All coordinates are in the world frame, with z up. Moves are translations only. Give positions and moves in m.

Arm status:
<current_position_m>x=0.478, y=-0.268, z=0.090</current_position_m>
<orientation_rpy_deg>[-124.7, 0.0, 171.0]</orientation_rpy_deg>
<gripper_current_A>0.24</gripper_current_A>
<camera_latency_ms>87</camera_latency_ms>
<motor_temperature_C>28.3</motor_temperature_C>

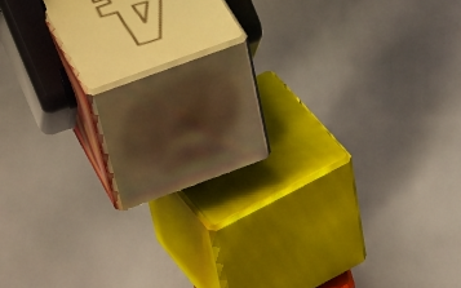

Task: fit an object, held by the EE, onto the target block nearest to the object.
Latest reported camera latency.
87 ms
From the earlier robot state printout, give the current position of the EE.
x=0.478, y=-0.268, z=0.090
